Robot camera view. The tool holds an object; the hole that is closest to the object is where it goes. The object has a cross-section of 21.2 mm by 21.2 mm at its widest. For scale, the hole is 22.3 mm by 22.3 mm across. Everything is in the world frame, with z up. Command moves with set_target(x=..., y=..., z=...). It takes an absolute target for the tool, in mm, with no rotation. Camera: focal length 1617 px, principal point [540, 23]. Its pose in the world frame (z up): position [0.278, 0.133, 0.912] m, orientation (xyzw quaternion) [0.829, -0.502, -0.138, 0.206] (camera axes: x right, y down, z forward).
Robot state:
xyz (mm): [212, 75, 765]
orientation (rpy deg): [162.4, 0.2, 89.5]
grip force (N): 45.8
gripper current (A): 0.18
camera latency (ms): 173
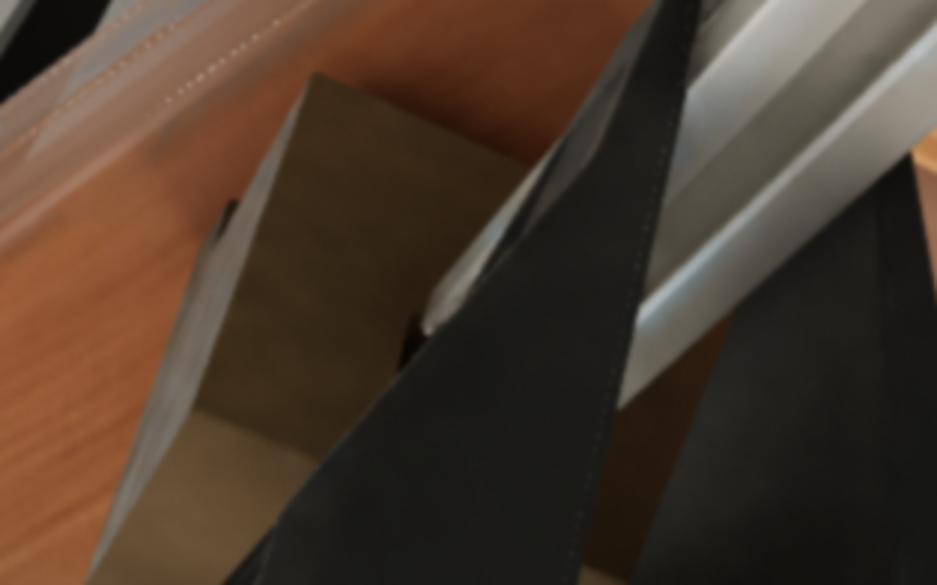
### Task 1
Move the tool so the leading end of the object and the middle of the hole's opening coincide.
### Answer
set_target(x=204, y=74, z=761)
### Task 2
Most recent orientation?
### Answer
[162.4, 0.2, 89.5]
